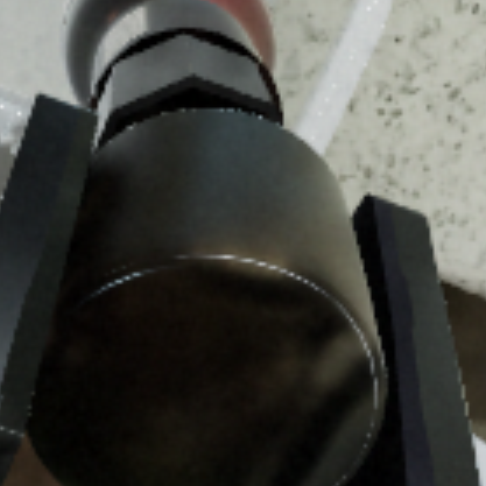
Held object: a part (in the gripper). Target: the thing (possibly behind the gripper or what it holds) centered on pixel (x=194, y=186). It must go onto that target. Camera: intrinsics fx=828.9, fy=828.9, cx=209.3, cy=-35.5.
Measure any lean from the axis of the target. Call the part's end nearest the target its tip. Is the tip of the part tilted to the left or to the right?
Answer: The tip is tilted to the right.
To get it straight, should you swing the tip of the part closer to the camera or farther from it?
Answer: farther
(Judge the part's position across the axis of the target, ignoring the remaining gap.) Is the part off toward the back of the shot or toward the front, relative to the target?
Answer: Toward the back
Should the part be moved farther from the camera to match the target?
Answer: No
